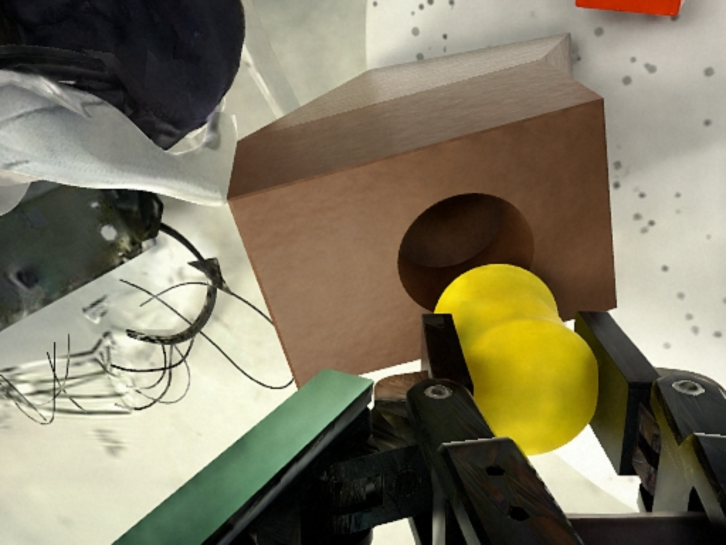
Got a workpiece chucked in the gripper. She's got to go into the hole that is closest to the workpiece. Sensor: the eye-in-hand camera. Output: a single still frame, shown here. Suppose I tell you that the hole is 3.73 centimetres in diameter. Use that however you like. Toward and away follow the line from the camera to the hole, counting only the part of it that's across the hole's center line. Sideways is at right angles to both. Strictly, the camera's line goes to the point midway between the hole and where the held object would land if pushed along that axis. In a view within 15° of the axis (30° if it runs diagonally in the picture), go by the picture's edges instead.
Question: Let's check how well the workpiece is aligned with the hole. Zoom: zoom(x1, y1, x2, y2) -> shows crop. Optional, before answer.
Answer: zoom(210, 70, 660, 520)
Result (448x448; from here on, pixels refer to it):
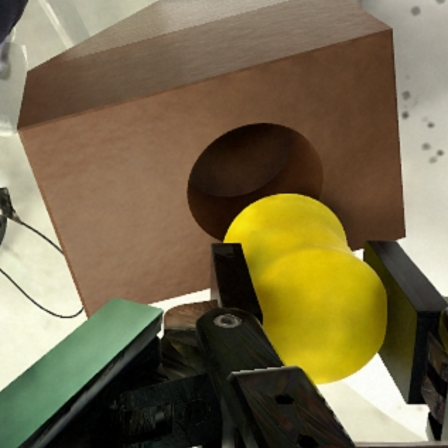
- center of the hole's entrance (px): x=255, y=187
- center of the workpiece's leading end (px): x=284, y=252
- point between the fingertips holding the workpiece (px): x=299, y=276
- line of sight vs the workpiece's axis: 23°
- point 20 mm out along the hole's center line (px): x=274, y=225
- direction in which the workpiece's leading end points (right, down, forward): [0.01, -0.29, 0.96]
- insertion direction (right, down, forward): [-0.10, -0.48, 0.87]
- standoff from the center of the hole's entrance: 5.2 mm
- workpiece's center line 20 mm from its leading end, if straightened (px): x=305, y=296
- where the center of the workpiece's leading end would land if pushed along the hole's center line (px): x=279, y=242
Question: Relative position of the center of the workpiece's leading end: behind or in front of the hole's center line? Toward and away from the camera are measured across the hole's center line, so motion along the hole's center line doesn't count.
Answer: behind
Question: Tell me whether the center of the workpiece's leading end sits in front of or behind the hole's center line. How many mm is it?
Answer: 19.8 mm behind
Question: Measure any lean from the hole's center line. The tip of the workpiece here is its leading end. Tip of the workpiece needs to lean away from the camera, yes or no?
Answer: No
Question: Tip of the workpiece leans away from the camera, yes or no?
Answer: Yes
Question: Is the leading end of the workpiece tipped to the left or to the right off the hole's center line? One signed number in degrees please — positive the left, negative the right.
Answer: 0
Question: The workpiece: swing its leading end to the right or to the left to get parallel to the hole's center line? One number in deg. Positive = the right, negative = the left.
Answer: 0
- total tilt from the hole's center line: 14°
